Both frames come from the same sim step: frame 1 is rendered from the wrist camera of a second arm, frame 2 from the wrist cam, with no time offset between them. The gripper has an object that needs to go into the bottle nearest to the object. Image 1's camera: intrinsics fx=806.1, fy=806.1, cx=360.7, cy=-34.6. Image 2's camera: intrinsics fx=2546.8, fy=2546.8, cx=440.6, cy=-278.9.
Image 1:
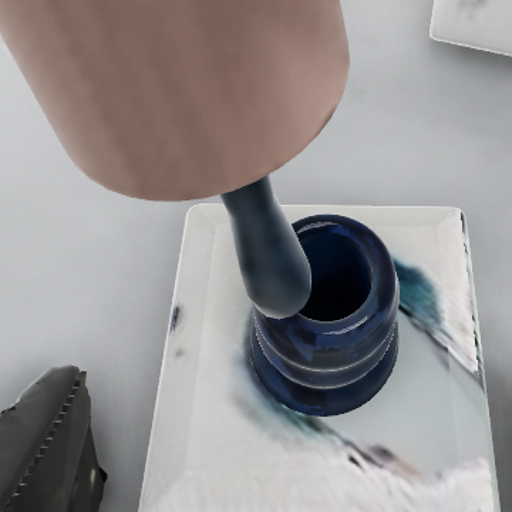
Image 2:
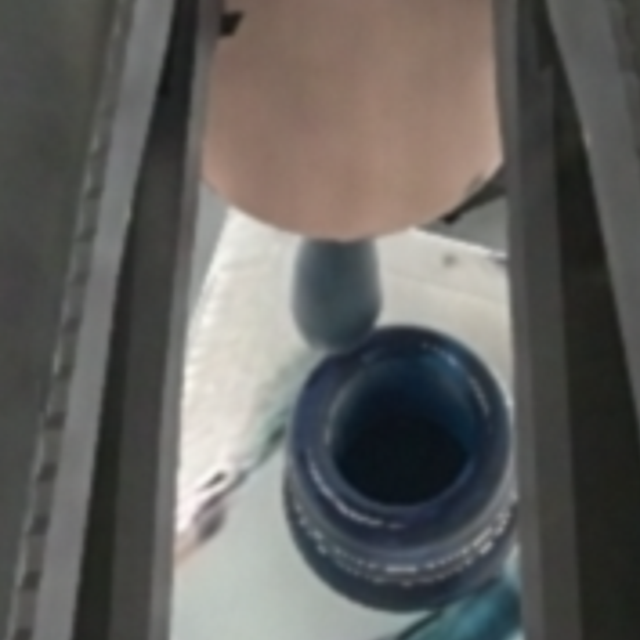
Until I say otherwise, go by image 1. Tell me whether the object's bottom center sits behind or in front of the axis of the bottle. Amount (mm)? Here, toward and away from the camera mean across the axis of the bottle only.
4.1 mm in front
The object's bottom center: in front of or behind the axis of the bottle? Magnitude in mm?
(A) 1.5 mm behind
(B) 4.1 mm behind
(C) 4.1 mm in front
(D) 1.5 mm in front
C
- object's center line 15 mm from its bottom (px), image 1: [243, 181]
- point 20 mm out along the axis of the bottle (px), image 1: [331, 124]
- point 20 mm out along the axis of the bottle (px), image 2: [390, 315]
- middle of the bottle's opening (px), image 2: [400, 428]
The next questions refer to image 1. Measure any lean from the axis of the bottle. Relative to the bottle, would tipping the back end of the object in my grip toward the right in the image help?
Yes
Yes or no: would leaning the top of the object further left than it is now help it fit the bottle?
no
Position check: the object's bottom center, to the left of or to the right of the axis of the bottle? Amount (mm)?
3.3 mm left
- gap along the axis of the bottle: 4.7 mm
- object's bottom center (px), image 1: [284, 296]
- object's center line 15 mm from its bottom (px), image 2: [339, 184]
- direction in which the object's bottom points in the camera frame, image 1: [0.11, 0.74, 0.66]
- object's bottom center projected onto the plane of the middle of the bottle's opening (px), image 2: [338, 348]
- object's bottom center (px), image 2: [334, 322]
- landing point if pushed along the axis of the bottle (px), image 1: [285, 323]
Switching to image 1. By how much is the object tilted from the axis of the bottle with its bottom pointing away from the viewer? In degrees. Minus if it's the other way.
-1
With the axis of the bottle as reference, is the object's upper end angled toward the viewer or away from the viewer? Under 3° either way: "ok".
ok
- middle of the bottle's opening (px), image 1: [326, 271]
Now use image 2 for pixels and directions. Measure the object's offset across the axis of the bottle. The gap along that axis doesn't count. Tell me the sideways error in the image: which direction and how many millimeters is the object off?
Left, 3.2 mm
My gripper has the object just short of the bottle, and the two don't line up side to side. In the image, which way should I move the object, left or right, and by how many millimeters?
Right, 3.2 mm
